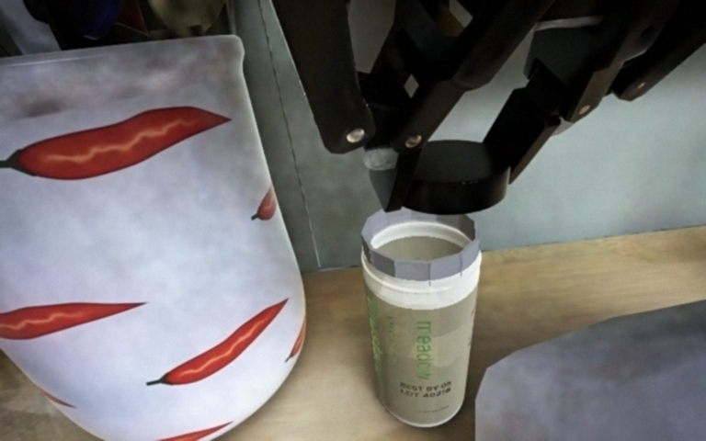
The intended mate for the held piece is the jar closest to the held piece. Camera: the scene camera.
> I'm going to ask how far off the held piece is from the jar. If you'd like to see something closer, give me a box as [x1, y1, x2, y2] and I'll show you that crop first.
[280, 50, 580, 350]
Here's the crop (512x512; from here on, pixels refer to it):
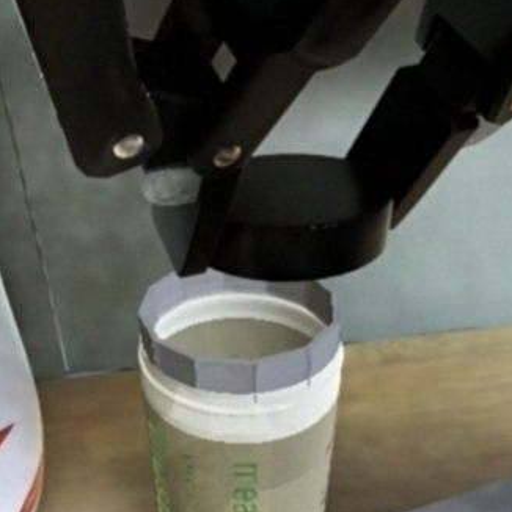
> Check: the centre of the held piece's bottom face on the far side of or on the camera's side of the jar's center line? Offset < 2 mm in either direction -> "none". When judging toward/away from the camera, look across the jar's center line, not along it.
far side
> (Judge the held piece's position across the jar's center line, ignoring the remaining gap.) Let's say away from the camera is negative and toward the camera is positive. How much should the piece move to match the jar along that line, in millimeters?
+27.3 mm
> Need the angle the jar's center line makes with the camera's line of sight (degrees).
57°
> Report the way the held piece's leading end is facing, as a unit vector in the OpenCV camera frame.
[0.10, 0.85, 0.52]
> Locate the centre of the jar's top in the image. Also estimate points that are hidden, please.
(236, 302)
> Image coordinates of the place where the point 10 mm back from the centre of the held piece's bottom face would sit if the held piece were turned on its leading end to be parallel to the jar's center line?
(281, 196)
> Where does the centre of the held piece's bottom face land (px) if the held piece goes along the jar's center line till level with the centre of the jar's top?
(280, 247)
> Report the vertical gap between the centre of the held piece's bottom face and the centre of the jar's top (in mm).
4.1 mm
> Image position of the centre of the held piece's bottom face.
(280, 233)
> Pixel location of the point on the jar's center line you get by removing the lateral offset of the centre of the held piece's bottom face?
(236, 287)
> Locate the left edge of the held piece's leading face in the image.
(182, 233)
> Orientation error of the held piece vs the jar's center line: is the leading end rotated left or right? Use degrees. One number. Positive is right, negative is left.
-1
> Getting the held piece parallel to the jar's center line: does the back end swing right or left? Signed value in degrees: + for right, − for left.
-1
